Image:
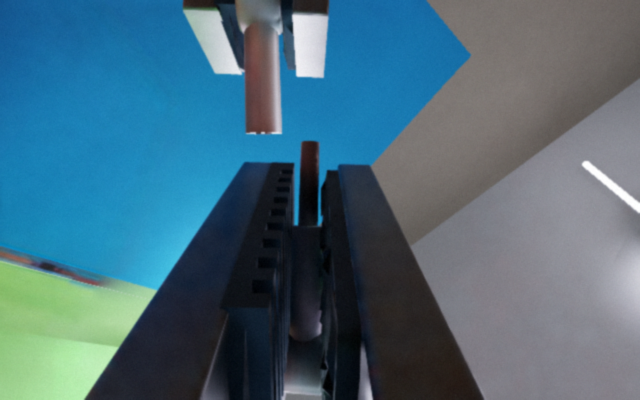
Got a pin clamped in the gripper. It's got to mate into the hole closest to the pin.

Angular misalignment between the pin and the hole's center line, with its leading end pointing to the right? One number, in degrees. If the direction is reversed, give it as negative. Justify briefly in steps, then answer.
Leading end at x=310, y=140
30 mm back along its center line: x=305, y=314
If it were straight, that would be at x=304, y=308
The difference has a component of 0.3 px to the left
At about 5.68 px/mm, that's 0.3 / 5.68 = 0.1 mm
Its rear end leans asin(0.1 / 30) = 0° that way
So: 0
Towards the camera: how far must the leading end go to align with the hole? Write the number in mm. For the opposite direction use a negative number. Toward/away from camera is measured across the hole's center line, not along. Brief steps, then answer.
Leading end at x=310, y=140, hole at x=264, y=132
Gap along the axis ≈ 1.3 mm
Pushed straight in, it lands at x=310, y=133
Its miss has a component of 1.2 px nearer to the camera
Scale that way ≈ 0.5 px/mm
Offset = 1.2 / 0.5 = 2.4 mm
So: -2.4
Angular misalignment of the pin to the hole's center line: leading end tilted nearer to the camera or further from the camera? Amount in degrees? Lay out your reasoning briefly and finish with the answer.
Leading end at x=310, y=140
30 mm back along its center line: x=305, y=314
If it were straight, that would be at x=304, y=308
The difference has a component of 6.9 px nearer to the camera
At about 2.07 px/mm, that's 6.9 / 2.07 = 3.3 mm
Its rear end leans asin(3.3 / 30) = 6° that way, so its leading end points further from the camera
So: further, 6 degrees
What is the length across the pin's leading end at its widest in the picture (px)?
19 px
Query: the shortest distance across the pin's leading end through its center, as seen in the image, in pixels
3 px
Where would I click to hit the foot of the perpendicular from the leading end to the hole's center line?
x=263, y=139
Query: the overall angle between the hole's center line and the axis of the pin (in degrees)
6 degrees
